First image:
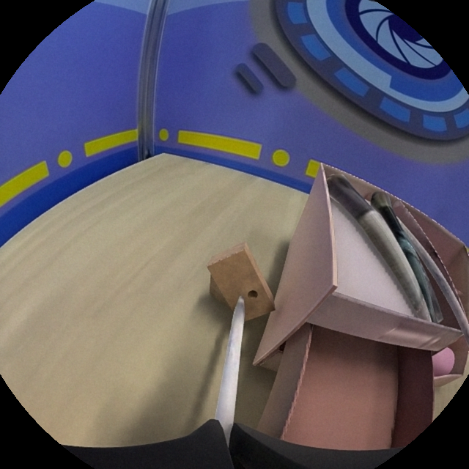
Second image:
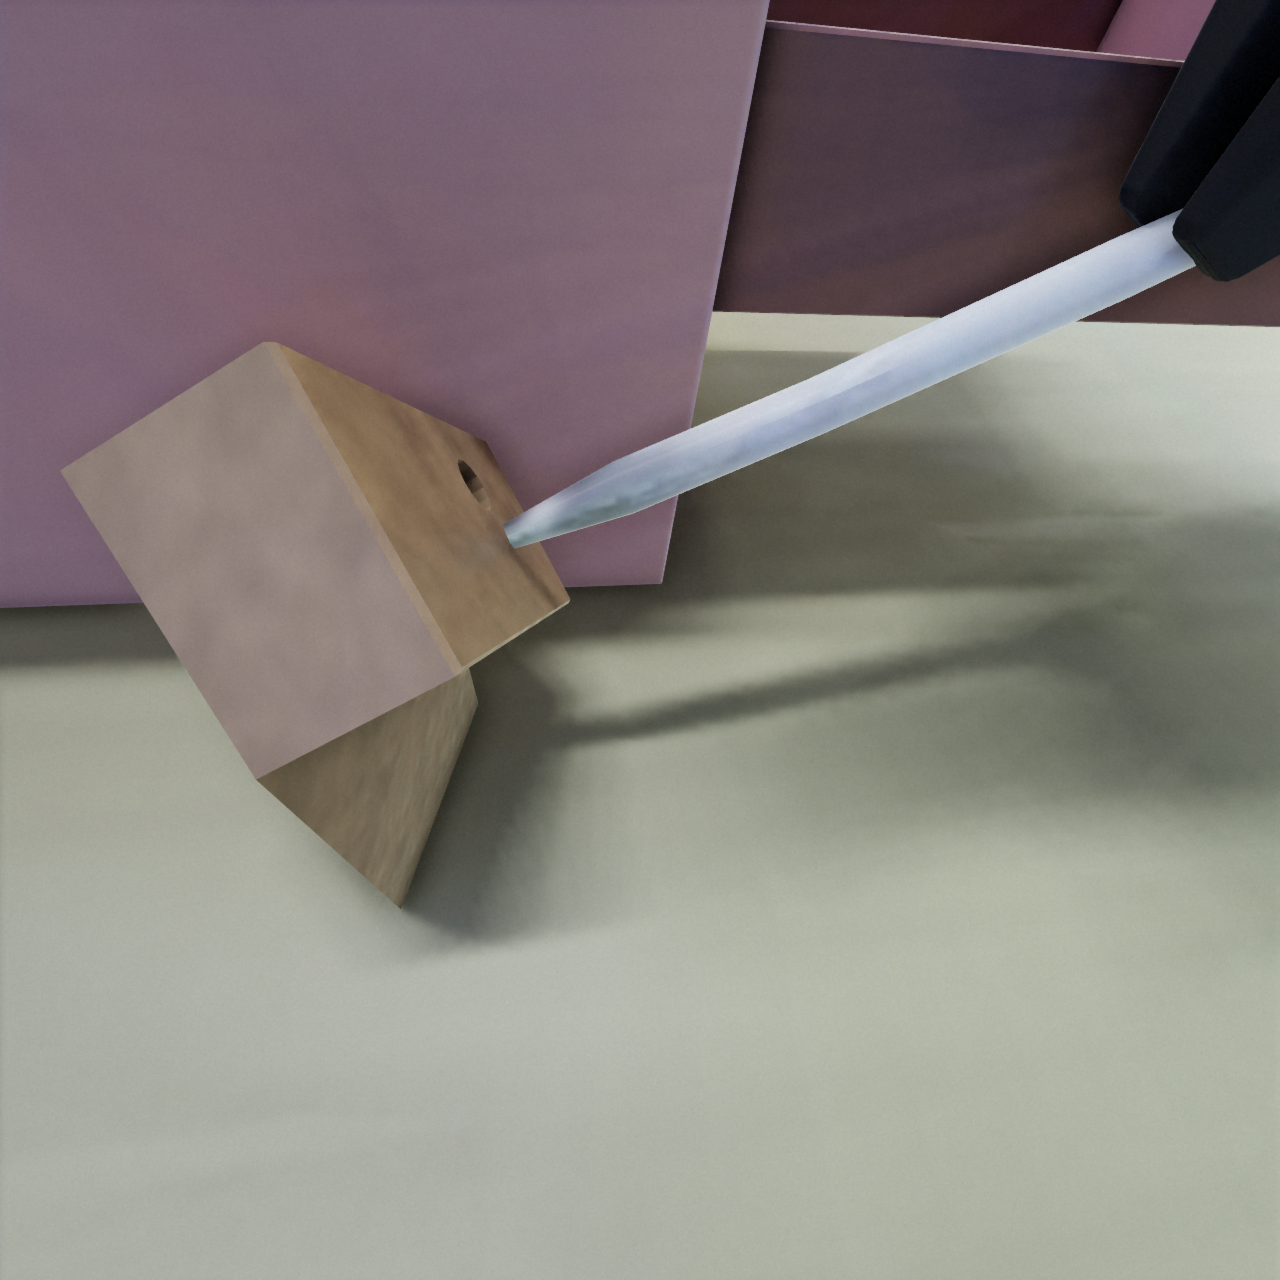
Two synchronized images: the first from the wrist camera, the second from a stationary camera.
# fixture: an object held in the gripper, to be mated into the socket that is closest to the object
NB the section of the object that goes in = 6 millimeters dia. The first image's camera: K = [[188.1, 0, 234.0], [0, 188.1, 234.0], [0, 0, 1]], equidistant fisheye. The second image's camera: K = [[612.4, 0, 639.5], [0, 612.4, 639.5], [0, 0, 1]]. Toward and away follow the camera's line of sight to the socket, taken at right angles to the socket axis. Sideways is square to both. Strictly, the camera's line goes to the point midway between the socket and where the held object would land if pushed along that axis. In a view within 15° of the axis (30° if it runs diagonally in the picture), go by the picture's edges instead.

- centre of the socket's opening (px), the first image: (252, 294)
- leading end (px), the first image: (241, 297)
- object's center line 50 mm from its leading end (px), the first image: (232, 362)
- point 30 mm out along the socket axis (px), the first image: (252, 323)
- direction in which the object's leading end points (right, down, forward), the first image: [0.11, -0.33, 0.94]
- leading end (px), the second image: (509, 536)
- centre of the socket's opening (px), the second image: (474, 485)
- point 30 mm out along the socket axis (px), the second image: (695, 360)
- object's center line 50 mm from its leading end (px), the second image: (891, 368)
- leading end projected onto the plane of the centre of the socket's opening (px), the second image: (501, 540)
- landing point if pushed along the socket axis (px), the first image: (241, 297)
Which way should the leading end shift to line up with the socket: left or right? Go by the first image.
right
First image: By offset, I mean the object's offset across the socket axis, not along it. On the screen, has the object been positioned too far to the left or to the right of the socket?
It has been positioned too far to the left.
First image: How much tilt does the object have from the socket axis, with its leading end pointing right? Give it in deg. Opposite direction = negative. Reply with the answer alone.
1
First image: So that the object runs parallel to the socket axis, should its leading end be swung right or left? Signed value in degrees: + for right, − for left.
-1
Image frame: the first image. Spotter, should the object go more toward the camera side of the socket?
Yes
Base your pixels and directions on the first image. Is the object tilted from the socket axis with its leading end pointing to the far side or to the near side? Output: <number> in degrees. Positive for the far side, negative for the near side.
-7
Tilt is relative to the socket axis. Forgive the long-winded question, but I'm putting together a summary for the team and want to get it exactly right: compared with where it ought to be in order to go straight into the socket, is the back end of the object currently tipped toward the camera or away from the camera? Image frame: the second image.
Away
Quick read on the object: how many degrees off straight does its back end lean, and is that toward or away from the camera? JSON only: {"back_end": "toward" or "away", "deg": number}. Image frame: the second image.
{"back_end": "away", "deg": 5}
